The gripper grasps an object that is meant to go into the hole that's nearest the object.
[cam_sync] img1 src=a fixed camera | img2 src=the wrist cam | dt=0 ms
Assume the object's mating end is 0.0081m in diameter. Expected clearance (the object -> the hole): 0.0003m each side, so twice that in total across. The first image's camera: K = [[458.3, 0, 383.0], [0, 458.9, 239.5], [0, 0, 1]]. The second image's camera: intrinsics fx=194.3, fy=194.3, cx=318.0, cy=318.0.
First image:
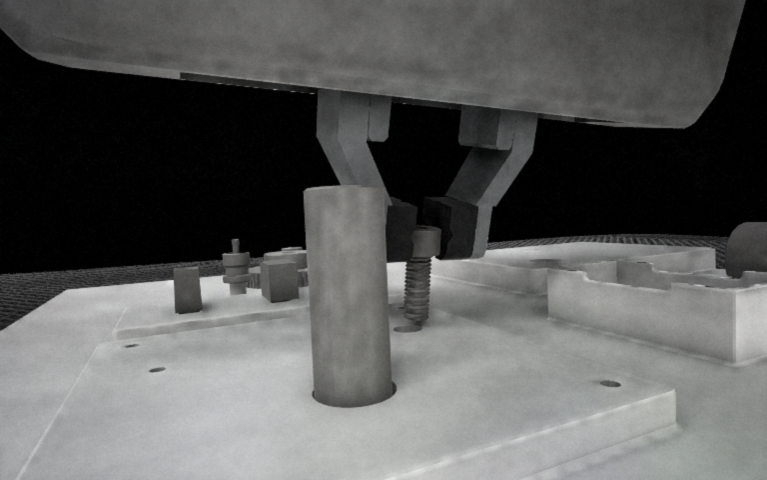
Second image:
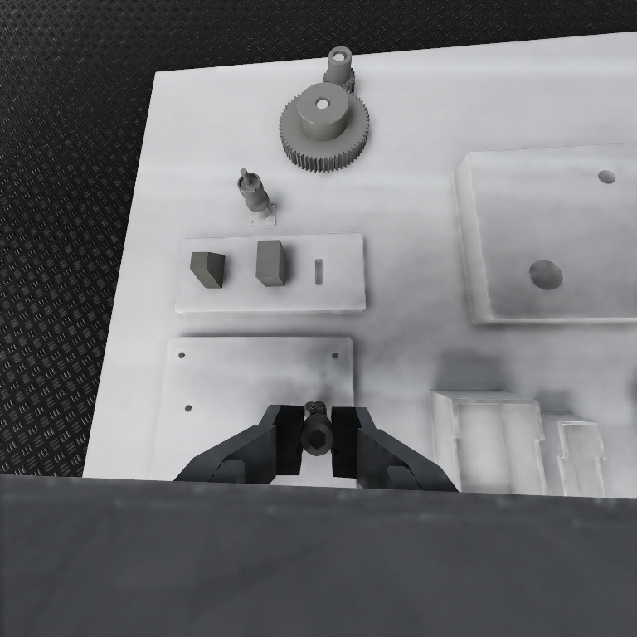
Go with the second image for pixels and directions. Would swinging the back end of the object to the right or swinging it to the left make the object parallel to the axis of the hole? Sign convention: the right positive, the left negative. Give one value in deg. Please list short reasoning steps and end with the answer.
Leading end at [318, 408]
20 mm back along its center line: [317, 428]
If it were straight, that would be at [315, 422]
The difference has a component of 3.1 px to the right
At about 2.37 px/mm, that's 3.1 / 2.37 = 1.3 mm
Its back end leans asin(1.3 / 20) = 4° that way, so its leading end points to the left
Answer: -4
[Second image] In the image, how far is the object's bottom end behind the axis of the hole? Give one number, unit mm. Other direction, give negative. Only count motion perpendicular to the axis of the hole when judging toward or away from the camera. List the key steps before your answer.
The second image: leading end at [318, 408], hole at [311, 410]
The first image: leading end at [415, 316], hole at [407, 328]
Let g be the gap along the axis, d the offset away from the second image's camera, and s the offset to the right in the second image
s ≈ 3.4 mm
In the second image it looks -1.8 mm out along the axis: 0.28 g + 0.96 d - 0.05 s = -1.8
In the first image it looks 3.6 mm out along the axis: 0.97 g - 0.24 d + 0.05 s = 3.6
Solving: g = 2.9 mm, d = -2.5 mm
Answer: -2.5
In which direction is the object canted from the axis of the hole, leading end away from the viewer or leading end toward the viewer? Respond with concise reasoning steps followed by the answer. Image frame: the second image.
Leading end at [318, 408]
20 mm back along its center line: [317, 428]
If it were straight, that would be at [315, 422]
The difference has a component of 5.3 px away from the viewer
At about 2.51 px/mm, that's 5.3 / 2.51 = 2.1 mm
Its back end leans asin(2.1 / 20) = 6° that way, so its leading end points toward the viewer
Answer: toward
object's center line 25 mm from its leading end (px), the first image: [419, 238]
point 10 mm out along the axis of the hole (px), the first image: [406, 296]
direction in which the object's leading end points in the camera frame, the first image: [-0.04, 0.99, 0.15]
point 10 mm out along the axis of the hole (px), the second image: [309, 416]
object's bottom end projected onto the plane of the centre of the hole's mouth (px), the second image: [318, 406]
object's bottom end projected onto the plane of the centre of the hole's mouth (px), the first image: [416, 325]
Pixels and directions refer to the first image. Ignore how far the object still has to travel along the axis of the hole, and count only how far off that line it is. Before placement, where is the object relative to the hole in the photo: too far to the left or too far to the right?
It's too far to the right.
